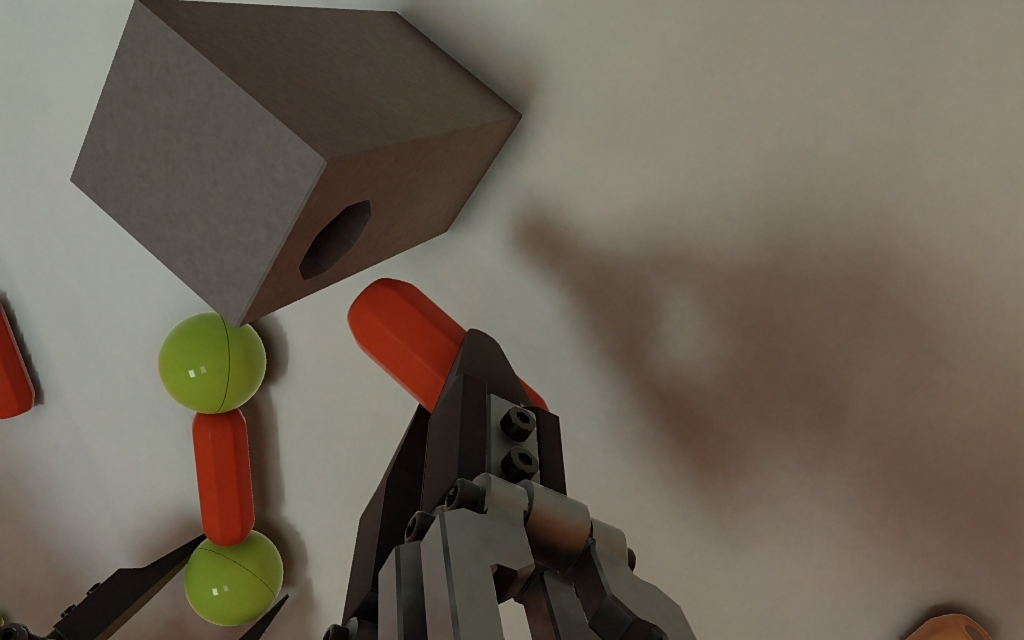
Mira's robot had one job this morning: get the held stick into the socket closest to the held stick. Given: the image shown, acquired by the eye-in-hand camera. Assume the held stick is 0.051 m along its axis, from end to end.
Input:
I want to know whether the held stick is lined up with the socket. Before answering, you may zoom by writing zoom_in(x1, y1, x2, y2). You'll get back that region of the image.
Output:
zoom_in(170, 140, 460, 430)
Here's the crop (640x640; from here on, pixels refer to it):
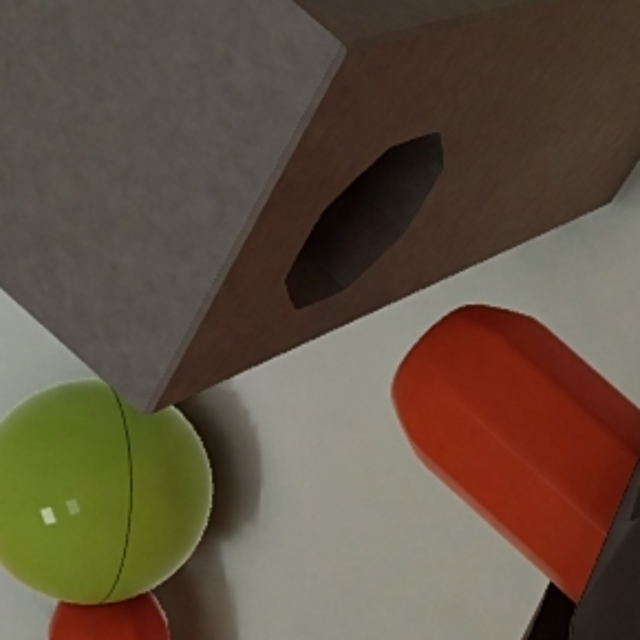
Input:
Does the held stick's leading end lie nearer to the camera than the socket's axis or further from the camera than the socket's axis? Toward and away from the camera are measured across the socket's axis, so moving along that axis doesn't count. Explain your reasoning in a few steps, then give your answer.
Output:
Leading end at [433, 349], socket at [367, 221]
Gap along the axis ≈ 11.6 mm
Pushed straight in, it lands at [349, 276]
Its miss has a component of 23.7 px further from the camera
Scale that way ≈ 3.22 px/mm
Offset = 23.7 / 3.22 = 7.4 mm
Answer: further
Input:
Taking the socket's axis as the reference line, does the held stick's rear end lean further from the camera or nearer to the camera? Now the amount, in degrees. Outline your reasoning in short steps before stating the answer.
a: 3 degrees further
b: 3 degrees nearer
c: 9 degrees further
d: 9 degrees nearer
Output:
If it were straight, the held stick would be seen about 75° from end-on
It's seen about 72° from end-on
Its rear end leans 75 - 72 = 3° nearer to the camera, so its leading end points further from the camera
Answer: b
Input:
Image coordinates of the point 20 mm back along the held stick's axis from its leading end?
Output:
[577, 478]
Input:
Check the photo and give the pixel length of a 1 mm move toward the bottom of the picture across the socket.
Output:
10.2
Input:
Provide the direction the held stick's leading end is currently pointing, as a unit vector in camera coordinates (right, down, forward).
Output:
[-0.75, -0.64, 0.17]
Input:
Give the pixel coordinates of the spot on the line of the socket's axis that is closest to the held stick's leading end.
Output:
[454, 297]
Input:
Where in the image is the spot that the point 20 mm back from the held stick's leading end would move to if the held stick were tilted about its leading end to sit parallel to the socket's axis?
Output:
[580, 478]
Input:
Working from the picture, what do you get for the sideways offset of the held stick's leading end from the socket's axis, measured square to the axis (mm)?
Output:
9.1 mm
